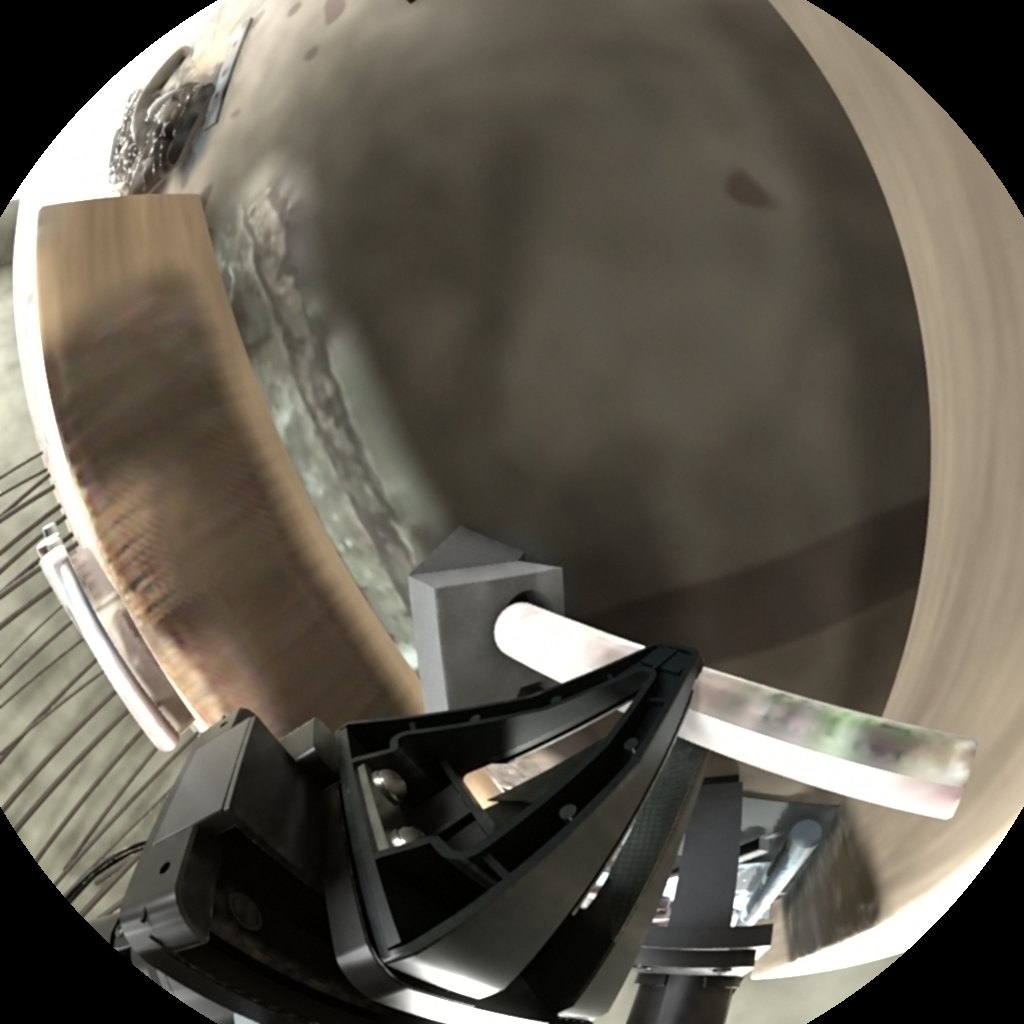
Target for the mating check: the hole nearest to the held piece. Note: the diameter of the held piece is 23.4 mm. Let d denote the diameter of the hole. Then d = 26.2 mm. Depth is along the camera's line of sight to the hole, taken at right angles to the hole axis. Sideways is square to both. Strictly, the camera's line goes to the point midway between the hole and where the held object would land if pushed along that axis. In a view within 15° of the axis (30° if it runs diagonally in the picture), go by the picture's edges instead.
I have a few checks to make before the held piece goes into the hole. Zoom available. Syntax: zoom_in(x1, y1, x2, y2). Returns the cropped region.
zoom_in(470, 520, 690, 740)
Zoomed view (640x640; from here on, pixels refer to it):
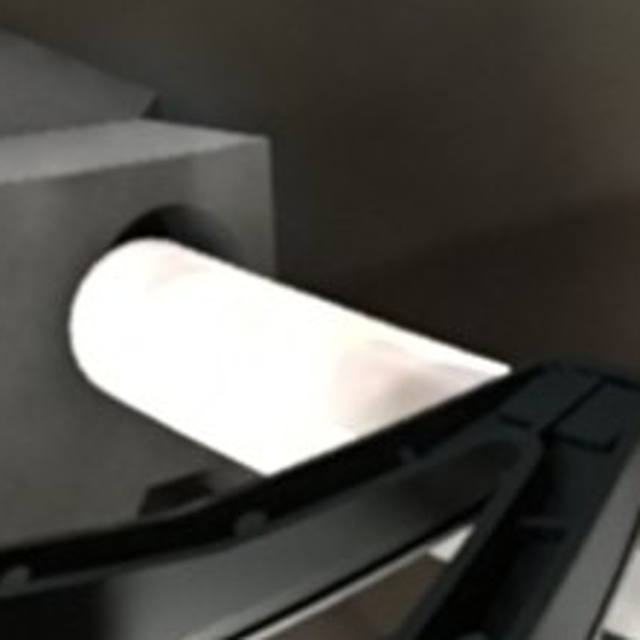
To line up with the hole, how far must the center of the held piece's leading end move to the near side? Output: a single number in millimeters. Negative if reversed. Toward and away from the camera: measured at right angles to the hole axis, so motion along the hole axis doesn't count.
-5
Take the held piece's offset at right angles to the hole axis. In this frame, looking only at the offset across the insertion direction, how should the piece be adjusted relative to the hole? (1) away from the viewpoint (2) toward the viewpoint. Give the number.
1
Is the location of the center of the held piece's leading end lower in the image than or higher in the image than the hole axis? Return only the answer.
Lower
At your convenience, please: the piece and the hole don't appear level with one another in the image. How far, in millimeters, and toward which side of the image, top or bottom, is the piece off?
Toward the bottom, 6 mm
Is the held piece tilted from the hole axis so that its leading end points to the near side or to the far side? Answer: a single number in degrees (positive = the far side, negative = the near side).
+5.1
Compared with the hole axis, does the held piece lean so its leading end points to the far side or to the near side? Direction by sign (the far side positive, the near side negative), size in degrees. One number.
+5.1
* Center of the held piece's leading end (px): (144, 319)
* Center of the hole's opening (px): (172, 289)
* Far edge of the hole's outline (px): (237, 316)
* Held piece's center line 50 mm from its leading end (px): (342, 407)
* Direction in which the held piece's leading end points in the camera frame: [-0.41, 0.06, 0.91]
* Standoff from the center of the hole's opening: 3 mm
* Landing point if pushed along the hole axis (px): (134, 315)
